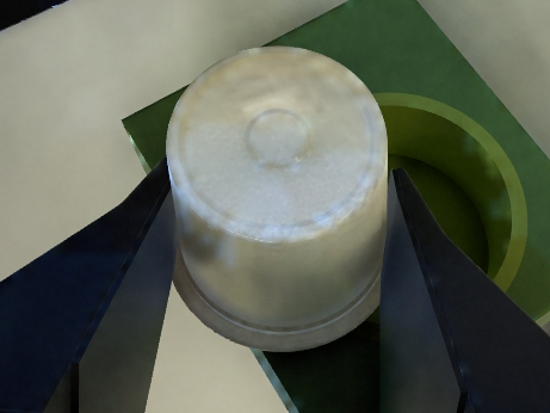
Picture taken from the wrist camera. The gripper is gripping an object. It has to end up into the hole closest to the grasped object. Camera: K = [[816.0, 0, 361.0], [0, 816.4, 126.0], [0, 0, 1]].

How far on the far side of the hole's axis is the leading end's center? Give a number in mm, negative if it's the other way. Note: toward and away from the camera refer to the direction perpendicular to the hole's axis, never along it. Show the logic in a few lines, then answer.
Leading end at (284, 231), hole at (396, 208)
Gap along the axis ≈ 2.6 mm
Pushed straight in, it lands at (284, 235)
Its miss has a component of 35.6 px to the near side
Scale that way ≈ 4.32 px/mm
Offset = 35.6 / 4.32 = 8.2 mm
Answer: -8.2
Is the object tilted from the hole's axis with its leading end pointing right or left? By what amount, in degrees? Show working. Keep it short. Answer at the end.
Leading end at (284, 231)
30 mm back along its center line: (281, 173)
If it were straight, that would be at (278, 176)
The difference has a component of 2.1 px right
At about 5.54 px/mm, that's 2.1 / 5.54 = 0.4 mm
Its tail end leans asin(0.4 / 30) = 1° that way, so its leading end points left
Answer: left, 1 deg
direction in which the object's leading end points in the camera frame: [-0.06, 0.46, 0.88]
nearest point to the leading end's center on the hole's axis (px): (397, 204)
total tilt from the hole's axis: 1 deg
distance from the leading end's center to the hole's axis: 25.2 mm
